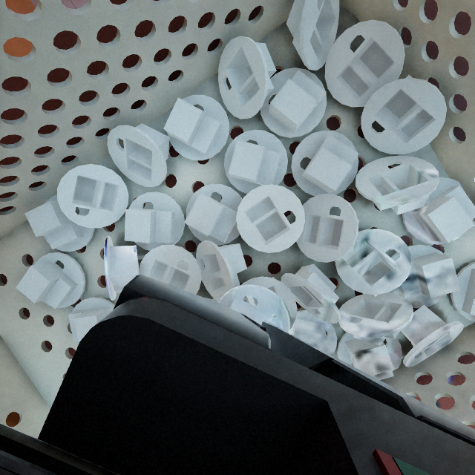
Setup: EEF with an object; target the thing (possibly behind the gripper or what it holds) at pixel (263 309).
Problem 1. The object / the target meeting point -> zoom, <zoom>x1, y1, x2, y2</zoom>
<zoom>170, 220, 350, 400</zoom>
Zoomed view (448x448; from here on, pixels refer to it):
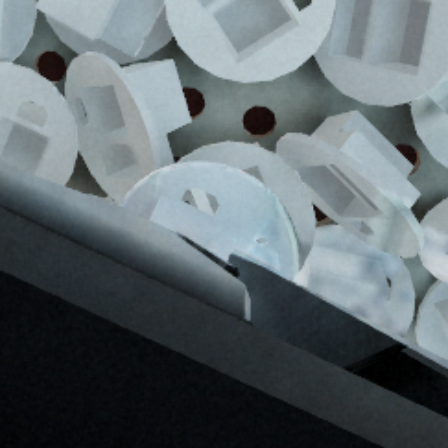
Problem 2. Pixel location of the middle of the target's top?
(232, 223)
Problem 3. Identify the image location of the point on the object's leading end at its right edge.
(297, 257)
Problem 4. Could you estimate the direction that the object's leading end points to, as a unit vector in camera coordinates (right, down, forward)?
[0.12, -0.18, 0.98]
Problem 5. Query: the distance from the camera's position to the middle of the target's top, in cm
14.4 cm
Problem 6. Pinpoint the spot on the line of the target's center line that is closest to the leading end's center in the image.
(232, 262)
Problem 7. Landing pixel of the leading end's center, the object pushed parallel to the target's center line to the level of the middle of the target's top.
(207, 211)
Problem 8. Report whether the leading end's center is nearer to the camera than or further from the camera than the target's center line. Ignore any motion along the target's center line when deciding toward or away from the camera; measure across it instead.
nearer
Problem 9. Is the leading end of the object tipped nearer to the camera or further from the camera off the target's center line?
nearer
